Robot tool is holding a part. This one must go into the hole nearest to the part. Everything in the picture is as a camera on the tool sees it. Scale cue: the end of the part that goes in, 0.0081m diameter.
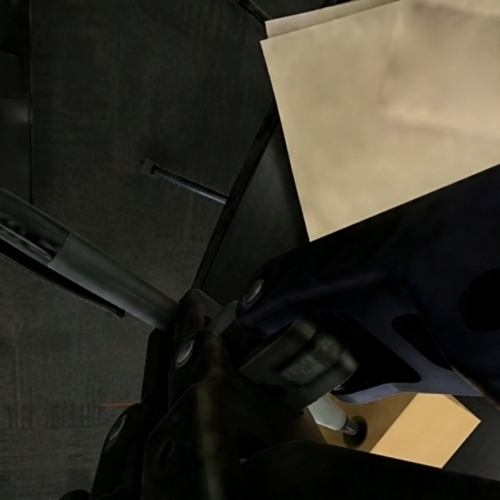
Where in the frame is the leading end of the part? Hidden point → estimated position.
[354, 429]

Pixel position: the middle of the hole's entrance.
[355, 432]

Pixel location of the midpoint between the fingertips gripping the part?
[198, 328]

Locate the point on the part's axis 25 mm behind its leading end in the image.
[304, 399]

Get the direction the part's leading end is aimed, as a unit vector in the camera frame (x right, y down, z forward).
[0.73, 0.56, 0.39]

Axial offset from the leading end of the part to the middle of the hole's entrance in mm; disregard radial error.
2.5 mm

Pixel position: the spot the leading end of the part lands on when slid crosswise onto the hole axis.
[350, 429]

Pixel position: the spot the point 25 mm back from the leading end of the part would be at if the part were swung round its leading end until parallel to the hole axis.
[302, 400]

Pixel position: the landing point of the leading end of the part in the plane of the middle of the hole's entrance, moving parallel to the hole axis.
[358, 432]

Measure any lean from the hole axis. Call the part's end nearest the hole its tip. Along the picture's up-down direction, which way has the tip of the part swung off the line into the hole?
Downward

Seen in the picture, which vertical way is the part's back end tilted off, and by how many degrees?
Up, 2°

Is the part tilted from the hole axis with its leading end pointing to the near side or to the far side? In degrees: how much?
2° to the far side

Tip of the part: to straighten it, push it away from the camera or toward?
Toward

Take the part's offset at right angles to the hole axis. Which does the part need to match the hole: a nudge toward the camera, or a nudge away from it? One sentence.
It needs a nudge away from the camera.

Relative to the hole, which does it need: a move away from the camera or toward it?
away
